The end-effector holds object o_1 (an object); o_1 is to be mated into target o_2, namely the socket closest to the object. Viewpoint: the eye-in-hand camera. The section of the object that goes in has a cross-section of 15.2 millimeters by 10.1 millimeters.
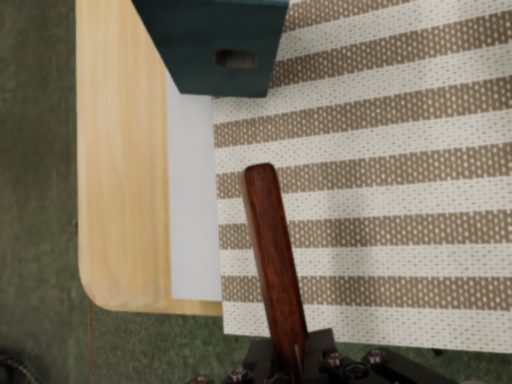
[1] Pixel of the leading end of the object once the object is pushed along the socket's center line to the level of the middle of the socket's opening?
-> [260, 54]
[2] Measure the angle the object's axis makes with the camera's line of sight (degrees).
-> 84°
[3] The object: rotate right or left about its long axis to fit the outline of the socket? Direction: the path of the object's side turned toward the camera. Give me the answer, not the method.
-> left
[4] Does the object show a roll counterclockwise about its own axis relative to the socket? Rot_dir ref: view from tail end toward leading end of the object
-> no
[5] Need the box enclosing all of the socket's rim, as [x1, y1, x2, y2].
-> [214, 50, 255, 68]
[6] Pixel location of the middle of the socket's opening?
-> [235, 59]
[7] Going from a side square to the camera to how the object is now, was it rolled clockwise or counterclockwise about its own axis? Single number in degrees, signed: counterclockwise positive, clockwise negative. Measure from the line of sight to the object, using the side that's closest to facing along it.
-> -12
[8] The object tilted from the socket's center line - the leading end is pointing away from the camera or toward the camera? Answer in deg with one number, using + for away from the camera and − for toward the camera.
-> 1
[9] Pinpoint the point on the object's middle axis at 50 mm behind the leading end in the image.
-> [286, 326]
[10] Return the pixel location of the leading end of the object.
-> [255, 164]
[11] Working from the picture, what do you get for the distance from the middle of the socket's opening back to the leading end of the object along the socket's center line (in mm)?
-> 34.1 mm
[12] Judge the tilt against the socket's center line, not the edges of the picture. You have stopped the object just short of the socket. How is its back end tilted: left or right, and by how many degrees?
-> Right, 14°
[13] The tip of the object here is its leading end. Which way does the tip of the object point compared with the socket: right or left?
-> Left
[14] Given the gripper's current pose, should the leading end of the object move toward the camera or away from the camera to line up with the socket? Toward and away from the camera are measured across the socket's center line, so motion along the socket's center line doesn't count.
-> away
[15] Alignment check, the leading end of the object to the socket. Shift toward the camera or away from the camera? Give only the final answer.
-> away
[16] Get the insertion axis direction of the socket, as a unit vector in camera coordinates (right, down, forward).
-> [0.05, -1.00, 0.03]
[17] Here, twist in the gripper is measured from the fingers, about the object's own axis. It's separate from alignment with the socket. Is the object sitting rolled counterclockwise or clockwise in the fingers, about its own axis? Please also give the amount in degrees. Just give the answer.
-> clockwise, 18°
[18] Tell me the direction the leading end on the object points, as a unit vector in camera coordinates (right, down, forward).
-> [-0.19, -0.98, 0.05]
